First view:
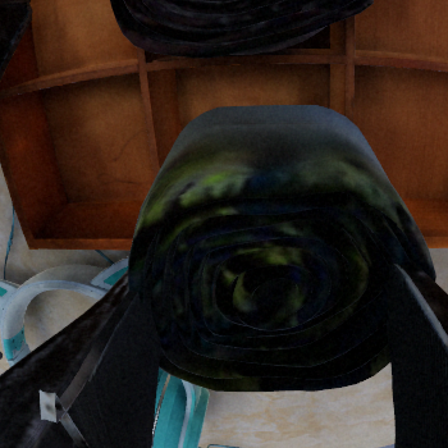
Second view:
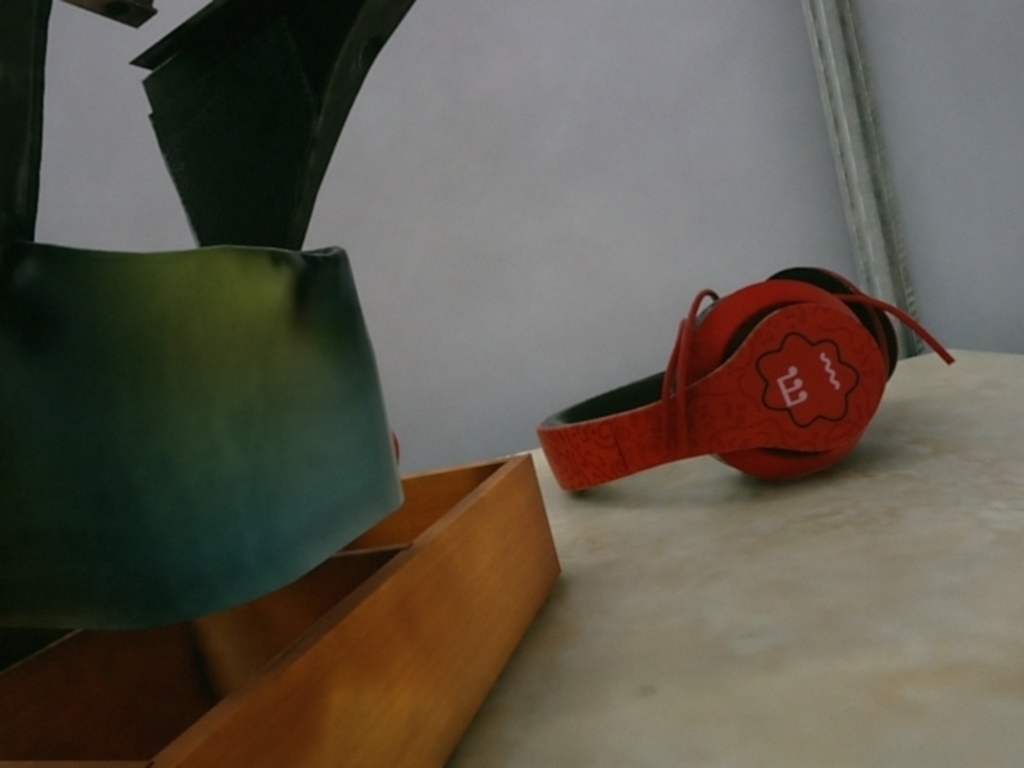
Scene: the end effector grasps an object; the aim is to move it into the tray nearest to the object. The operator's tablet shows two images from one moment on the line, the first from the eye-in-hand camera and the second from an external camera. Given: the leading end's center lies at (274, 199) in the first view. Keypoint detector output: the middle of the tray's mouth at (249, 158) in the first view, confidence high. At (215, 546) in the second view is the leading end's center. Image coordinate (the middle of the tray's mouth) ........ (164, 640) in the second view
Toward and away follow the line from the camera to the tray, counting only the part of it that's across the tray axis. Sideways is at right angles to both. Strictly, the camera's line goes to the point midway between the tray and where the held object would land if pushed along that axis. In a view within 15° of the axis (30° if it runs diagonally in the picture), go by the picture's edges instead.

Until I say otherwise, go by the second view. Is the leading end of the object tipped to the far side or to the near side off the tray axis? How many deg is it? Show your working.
If it were straight, the object would be seen about 79° from end-on
It's seen about 76° from end-on
Its back end leans 79 - 76 = 3° to the near side, so its leading end points to the far side
Answer: 3° to the far side

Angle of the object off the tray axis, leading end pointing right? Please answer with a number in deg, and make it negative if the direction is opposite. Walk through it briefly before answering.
Leading end at (215, 546)
50 mm back along its center line: (168, 335)
If it were straight, that would be at (152, 339)
The difference has a component of 15.5 px right
At about 4.88 px/mm, that's 15.5 / 4.88 = 3.2 mm
Its back end leans asin(3.2 / 50) = 4° that way, so its leading end points left
Answer: -4
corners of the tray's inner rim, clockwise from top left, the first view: (146, 71), (346, 62), (337, 238), (171, 240)
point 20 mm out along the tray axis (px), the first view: (246, 176)
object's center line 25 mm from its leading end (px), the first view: (275, 237)
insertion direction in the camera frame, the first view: [0.05, -0.51, 0.86]
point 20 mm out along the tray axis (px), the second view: (138, 558)
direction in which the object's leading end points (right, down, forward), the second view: [0.17, 0.98, 0.11]
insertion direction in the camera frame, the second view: [0.25, 0.96, 0.09]
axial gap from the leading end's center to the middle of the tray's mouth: 17.1 mm
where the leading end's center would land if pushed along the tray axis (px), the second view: (236, 614)
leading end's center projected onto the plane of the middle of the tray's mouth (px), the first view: (274, 182)
